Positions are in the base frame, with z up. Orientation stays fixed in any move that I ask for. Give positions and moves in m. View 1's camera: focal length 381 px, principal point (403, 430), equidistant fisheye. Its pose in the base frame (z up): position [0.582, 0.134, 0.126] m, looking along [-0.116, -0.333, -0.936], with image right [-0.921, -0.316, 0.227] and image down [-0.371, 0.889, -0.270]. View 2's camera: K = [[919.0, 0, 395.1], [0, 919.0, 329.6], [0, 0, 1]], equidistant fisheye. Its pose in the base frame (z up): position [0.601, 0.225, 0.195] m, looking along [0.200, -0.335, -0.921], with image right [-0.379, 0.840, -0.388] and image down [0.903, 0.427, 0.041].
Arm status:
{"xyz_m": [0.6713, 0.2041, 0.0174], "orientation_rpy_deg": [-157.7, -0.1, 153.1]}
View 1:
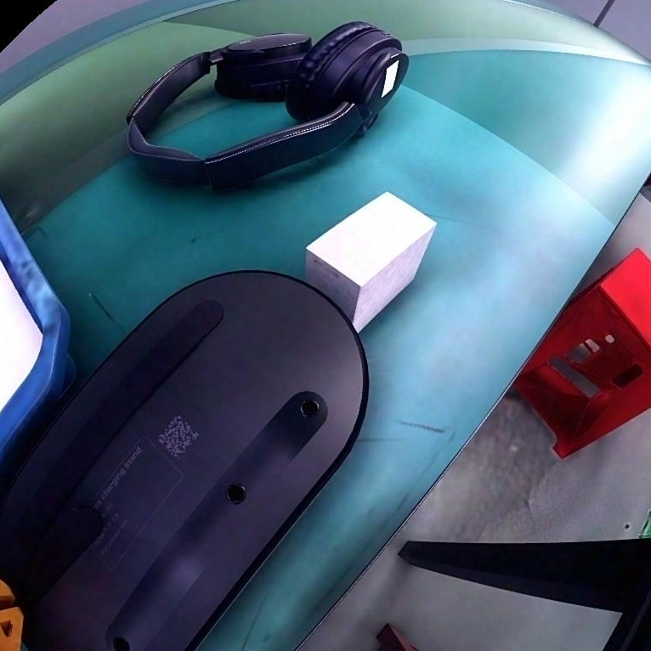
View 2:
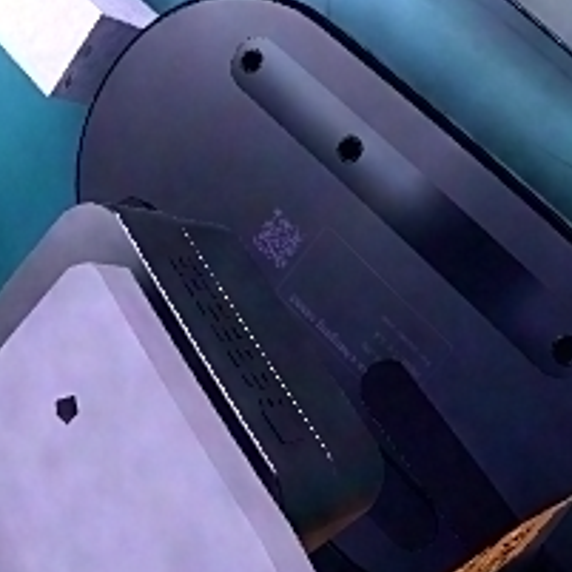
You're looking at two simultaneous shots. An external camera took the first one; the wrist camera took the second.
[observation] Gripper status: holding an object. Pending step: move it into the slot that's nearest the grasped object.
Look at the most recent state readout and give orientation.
[-157.7, -0.1, 153.1]
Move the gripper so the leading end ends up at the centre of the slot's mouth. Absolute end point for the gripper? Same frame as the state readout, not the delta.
[0.6372, 0.0934, 0.0173]
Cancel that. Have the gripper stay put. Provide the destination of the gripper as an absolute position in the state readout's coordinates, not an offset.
[0.6713, 0.2041, 0.0174]
